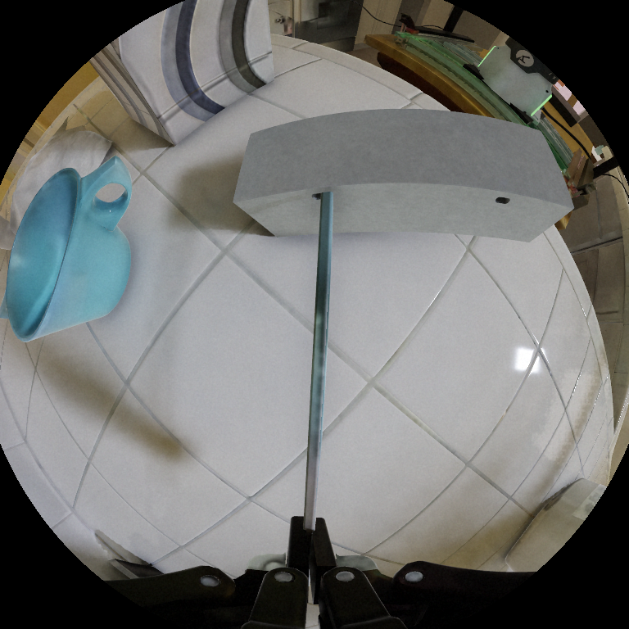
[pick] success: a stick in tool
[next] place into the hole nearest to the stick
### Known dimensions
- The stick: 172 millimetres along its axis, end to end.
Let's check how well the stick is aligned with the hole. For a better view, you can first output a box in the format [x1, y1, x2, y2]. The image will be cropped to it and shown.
[270, 150, 400, 280]
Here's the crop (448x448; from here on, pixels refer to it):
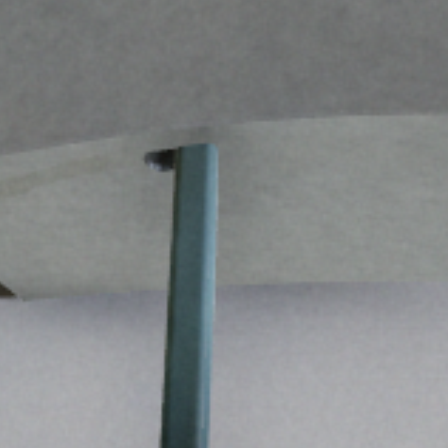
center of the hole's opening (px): (172,159)
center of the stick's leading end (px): (196,151)
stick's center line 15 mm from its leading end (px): (192,274)
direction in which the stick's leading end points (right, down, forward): [0.05, -0.99, 0.12]
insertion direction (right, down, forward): [0.06, -1.00, 0.06]
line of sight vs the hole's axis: 58°
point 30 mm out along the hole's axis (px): (156,415)
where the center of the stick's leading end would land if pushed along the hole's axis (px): (197,136)

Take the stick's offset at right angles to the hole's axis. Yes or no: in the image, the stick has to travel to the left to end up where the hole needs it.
Yes

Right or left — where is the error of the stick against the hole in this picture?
Right

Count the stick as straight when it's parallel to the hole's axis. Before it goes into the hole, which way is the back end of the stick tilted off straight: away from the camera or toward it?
The back end is tilted 3° toward the camera.

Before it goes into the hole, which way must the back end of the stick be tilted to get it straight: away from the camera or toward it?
The back end must be tilted 3° away from the camera.

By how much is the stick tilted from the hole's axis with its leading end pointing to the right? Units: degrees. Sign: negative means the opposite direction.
0

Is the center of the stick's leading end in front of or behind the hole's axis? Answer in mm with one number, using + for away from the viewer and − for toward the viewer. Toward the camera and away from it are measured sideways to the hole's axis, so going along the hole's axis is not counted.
-5.1
